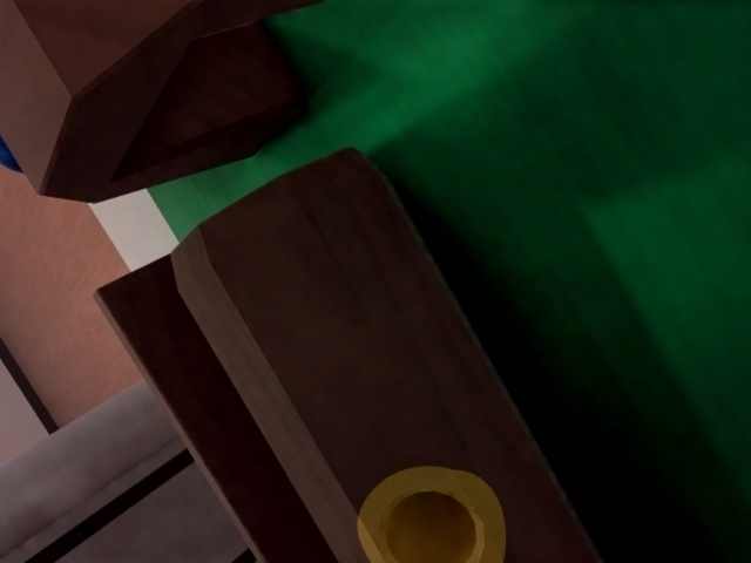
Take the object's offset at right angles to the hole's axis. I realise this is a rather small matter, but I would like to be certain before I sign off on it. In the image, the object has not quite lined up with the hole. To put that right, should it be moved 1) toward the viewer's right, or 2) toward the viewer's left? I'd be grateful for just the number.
1
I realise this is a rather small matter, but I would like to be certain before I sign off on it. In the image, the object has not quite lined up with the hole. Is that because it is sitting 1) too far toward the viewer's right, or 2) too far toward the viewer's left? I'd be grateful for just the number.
2
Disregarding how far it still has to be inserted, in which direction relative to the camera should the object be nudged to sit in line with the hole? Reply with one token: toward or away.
toward
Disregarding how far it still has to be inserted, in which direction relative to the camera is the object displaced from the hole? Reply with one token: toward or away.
away
